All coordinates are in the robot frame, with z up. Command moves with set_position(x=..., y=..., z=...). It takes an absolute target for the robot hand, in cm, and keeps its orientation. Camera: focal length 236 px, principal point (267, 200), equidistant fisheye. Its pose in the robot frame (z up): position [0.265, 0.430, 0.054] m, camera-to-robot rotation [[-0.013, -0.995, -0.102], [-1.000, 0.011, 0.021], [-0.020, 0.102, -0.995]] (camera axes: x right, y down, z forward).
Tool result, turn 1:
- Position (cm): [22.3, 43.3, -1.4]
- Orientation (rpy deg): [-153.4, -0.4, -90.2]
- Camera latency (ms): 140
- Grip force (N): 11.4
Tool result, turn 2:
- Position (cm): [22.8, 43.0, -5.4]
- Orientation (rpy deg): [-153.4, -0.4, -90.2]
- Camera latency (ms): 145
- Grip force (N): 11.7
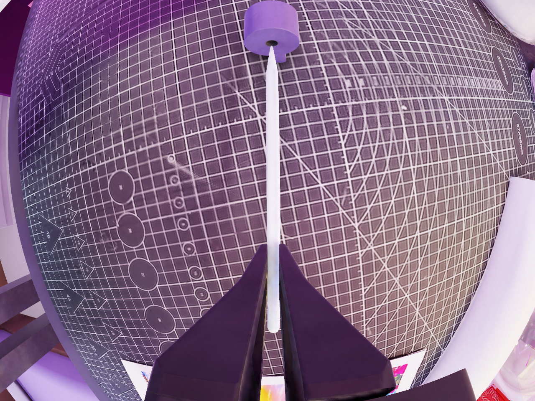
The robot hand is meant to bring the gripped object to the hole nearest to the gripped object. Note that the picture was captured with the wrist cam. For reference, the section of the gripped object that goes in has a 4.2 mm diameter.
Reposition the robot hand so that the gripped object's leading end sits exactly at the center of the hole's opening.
set_position(x=23.1, y=43.0, z=-5.6)
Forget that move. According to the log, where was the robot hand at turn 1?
[22.3, 43.3, -1.4]
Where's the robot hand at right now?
[22.8, 43.0, -5.4]
